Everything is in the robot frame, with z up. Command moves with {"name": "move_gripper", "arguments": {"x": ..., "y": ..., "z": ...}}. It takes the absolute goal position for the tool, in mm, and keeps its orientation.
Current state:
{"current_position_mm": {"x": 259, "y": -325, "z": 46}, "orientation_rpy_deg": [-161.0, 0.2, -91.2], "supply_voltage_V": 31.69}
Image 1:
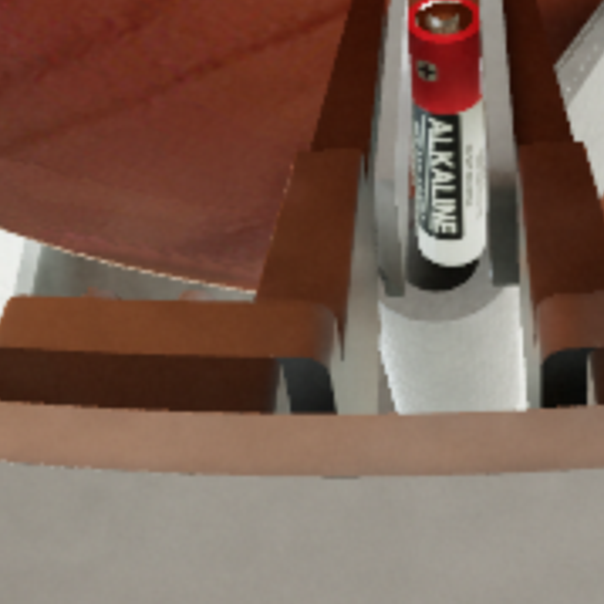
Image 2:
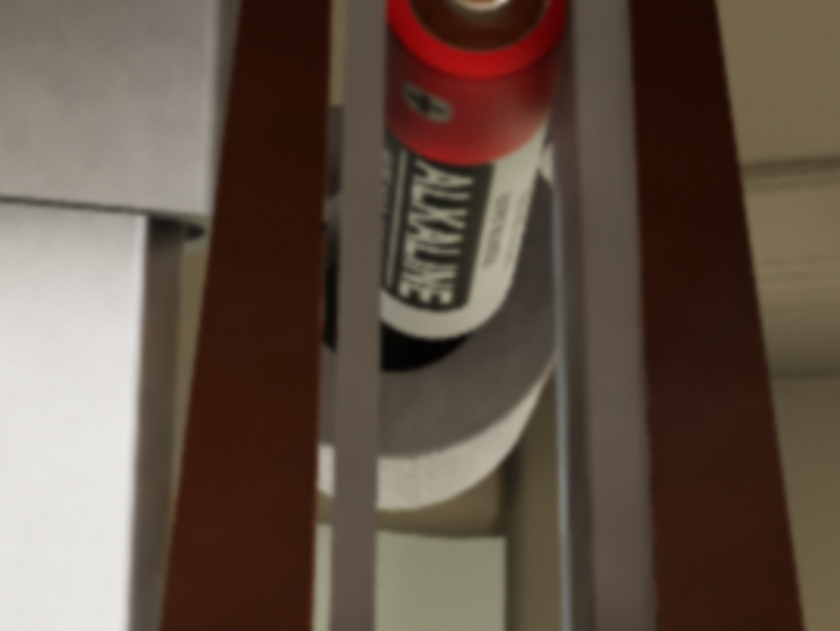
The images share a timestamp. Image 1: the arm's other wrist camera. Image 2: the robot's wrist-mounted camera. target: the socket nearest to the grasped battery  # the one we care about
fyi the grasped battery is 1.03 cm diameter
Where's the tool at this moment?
{"x": 259, "y": -325, "z": 46}
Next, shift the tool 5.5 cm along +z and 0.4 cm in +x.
{"name": "move_gripper", "arguments": {"x": 263, "y": -325, "z": 101}}
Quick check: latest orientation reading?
[-161.0, 0.2, -91.2]
